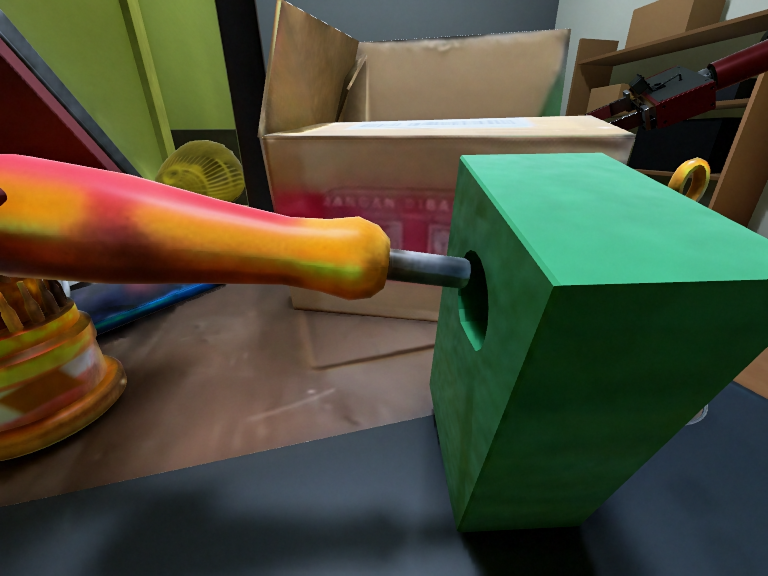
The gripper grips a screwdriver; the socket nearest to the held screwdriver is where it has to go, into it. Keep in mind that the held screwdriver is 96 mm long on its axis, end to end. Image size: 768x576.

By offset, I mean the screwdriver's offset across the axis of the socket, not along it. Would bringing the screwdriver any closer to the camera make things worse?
Yes
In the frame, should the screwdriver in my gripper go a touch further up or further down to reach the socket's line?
down
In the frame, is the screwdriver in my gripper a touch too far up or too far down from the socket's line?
up
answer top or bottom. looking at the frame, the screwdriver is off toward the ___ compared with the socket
top
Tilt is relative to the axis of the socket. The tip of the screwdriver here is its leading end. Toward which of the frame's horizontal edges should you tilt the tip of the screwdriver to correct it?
Toward the top edge
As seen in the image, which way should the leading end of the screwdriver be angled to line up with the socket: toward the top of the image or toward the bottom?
top
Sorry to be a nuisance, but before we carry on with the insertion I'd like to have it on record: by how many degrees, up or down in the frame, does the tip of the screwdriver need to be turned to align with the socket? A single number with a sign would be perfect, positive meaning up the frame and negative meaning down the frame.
+8°
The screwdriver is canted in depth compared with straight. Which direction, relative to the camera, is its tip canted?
Away from the camera
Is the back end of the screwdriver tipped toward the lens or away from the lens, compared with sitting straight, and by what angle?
Toward the lens, 4°
